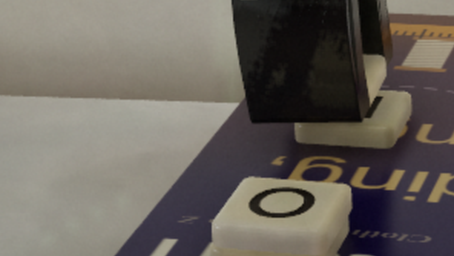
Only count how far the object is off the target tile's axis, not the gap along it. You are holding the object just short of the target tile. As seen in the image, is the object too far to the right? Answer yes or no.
No

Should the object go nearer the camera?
Yes
